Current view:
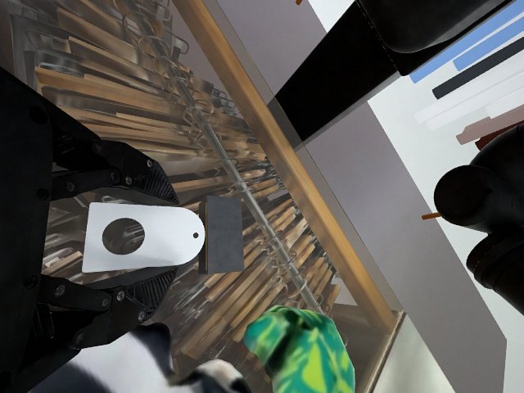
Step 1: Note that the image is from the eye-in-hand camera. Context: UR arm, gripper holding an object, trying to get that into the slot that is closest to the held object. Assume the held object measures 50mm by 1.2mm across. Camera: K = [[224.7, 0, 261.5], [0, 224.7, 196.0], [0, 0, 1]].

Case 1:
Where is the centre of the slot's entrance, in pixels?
[206, 235]

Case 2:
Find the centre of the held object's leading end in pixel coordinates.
[204, 235]

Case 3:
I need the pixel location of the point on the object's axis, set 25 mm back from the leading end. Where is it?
[177, 235]

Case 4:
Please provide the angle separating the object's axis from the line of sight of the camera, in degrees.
69

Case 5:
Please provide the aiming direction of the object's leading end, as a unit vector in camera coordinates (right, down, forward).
[0.82, 0.09, 0.56]

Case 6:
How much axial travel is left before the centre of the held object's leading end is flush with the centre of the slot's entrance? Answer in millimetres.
2.4 mm

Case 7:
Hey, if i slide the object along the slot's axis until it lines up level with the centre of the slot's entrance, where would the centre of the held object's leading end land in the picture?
[207, 235]

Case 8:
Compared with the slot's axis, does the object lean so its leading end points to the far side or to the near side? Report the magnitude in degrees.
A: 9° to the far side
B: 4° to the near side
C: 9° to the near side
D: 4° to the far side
D

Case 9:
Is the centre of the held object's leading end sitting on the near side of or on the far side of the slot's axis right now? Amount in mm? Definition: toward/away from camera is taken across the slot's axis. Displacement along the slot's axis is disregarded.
Unclear from this view: somewhere between 8.0 mm to the near side and 6.0 mm to the far side. I'd look again from closer, or from another side.

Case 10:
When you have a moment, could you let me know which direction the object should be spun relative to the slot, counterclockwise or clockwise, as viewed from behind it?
Counterclockwise

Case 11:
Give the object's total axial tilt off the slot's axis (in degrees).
4
